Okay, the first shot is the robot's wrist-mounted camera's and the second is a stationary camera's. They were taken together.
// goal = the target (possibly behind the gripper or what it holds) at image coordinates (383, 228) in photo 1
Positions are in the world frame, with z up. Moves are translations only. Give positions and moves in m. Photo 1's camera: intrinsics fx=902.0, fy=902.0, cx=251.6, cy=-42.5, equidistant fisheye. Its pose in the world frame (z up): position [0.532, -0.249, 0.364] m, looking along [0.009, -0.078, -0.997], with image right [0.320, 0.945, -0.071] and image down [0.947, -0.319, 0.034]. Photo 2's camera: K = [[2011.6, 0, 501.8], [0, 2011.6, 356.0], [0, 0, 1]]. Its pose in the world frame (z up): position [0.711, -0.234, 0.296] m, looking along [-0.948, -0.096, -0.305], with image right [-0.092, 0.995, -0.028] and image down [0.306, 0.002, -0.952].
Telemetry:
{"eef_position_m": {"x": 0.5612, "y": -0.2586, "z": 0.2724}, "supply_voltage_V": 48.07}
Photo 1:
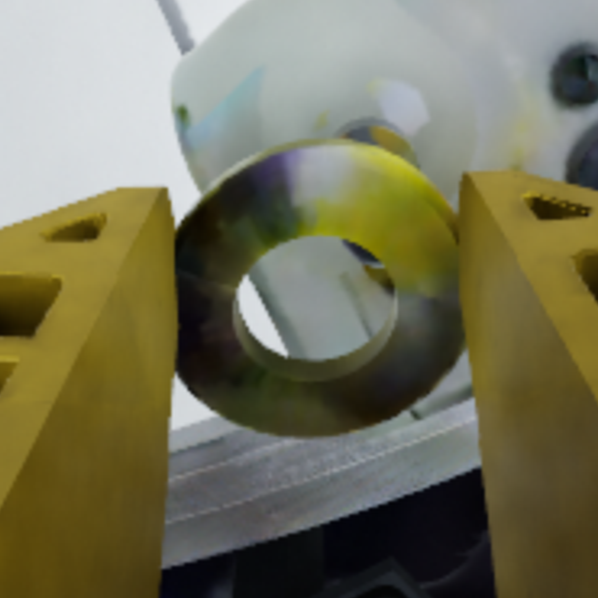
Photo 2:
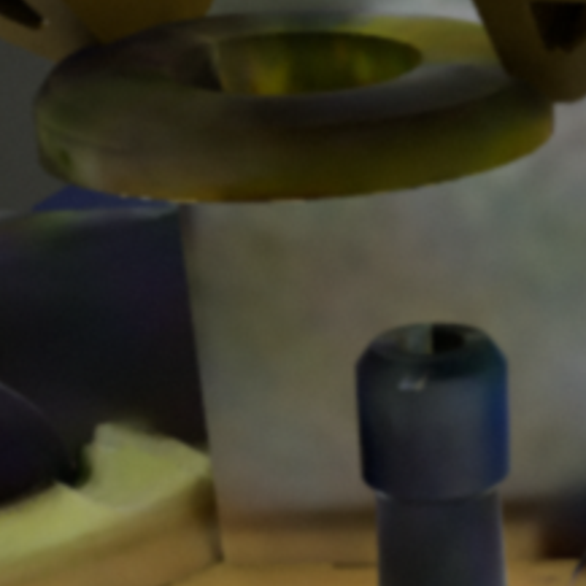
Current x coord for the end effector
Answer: 0.5612
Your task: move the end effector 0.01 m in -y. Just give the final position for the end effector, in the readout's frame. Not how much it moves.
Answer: {"x": 0.5612, "y": -0.2686, "z": 0.2724}
